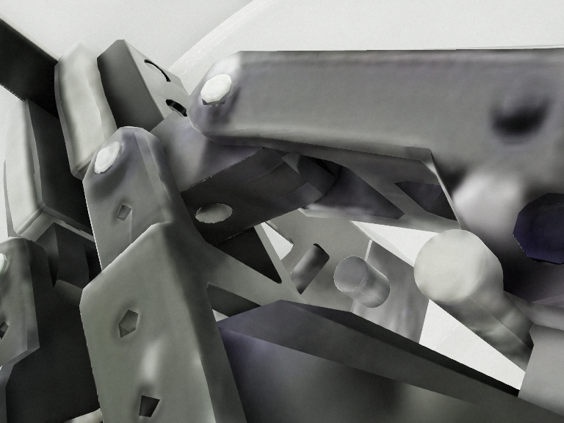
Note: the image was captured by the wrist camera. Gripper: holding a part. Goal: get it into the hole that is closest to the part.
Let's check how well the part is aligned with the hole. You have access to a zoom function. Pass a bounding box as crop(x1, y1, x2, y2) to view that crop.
crop(210, 180, 360, 330)
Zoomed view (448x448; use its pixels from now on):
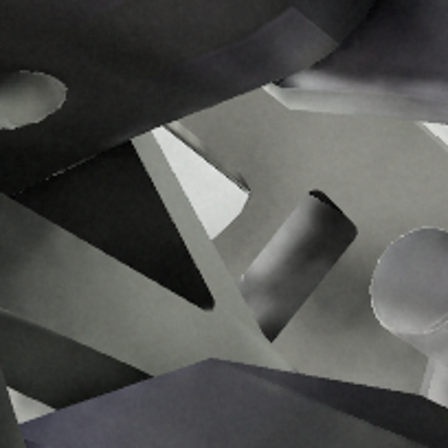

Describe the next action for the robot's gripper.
Tilt the part's rear end 7° toward the bottom of the picture and 3° to the near side, pivoting on its leading end. Roll it 9° counterclockwise, as seen from its rear end. Move the part 4 mm to the near side. Then slide it straight in.

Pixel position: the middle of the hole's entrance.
(281,278)

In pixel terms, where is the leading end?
(207,228)

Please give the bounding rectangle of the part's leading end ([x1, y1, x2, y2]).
[157, 176, 259, 280]

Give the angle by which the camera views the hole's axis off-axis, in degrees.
44°

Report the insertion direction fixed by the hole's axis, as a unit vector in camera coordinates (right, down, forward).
[0.65, 0.39, 0.66]

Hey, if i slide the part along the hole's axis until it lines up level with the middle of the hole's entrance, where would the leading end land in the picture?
(254,253)

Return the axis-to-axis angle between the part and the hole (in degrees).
7°
